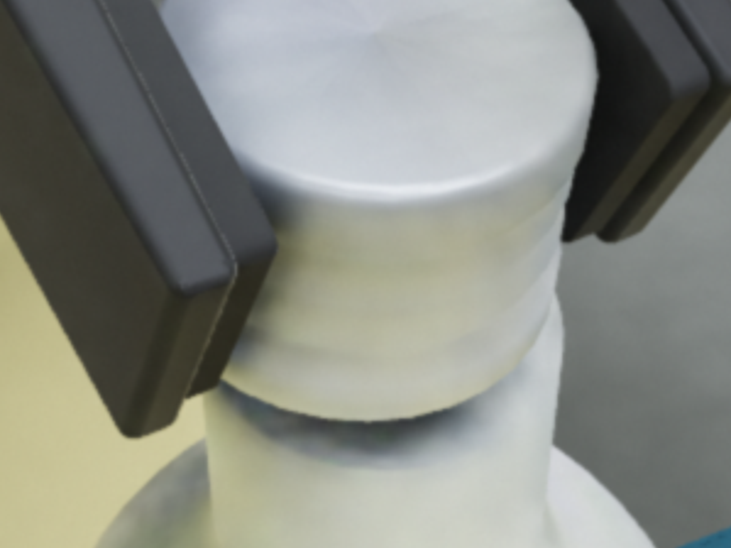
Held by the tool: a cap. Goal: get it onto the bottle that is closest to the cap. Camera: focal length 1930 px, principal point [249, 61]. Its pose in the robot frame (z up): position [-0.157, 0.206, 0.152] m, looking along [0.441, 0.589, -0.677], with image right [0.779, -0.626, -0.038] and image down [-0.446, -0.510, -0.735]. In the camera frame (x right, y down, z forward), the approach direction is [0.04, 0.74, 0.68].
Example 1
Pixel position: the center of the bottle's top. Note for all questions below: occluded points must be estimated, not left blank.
[379, 323]
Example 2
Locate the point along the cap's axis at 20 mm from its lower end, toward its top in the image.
[371, 60]
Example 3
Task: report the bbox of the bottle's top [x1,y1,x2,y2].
[197, 191, 562, 474]
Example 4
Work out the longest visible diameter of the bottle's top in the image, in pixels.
366 px
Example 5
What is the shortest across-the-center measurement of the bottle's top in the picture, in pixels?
283 px
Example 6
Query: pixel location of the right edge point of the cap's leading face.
[551, 279]
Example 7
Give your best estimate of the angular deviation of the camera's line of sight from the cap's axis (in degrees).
42°
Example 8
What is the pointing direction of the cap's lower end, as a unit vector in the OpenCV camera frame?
[-0.03, 0.74, 0.67]
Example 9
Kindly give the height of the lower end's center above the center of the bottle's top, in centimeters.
0.7 cm
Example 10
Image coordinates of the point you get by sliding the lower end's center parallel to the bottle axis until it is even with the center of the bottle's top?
[350, 327]
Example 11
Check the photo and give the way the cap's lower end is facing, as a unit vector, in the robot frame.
[-0.06, 0.03, -1.00]
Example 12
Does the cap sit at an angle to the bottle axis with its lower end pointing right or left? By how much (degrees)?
left, 4°
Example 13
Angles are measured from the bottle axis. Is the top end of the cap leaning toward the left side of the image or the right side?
Right side
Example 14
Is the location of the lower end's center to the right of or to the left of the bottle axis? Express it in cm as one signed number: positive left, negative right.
0.2
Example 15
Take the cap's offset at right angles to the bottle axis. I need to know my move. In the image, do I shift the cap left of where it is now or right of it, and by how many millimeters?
Right of it, 2 mm
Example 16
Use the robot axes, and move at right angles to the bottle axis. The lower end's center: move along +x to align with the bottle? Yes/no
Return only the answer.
yes
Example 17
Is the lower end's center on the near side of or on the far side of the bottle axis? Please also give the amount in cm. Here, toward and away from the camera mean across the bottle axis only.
0.0 cm
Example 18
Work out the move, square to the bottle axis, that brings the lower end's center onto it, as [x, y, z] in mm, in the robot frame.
[1.9, -1.1, 0.0]
